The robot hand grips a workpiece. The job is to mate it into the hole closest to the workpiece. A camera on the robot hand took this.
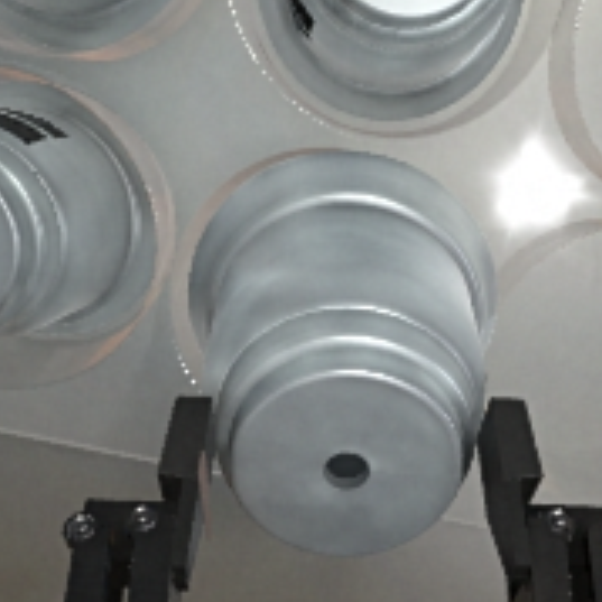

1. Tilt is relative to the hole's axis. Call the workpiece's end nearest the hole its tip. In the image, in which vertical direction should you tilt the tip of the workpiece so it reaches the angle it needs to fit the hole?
Down
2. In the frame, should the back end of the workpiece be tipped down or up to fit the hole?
up
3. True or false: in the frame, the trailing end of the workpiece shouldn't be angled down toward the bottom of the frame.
True
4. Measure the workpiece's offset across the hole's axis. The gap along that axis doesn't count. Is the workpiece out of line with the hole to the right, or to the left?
right
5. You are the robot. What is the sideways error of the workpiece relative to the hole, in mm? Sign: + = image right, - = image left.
+7 mm
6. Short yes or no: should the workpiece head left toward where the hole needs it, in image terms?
Yes
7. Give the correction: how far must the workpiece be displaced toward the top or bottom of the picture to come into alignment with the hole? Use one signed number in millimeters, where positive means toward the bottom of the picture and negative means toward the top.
+5 mm
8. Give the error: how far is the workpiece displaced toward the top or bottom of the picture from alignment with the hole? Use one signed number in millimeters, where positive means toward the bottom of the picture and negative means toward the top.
-5 mm
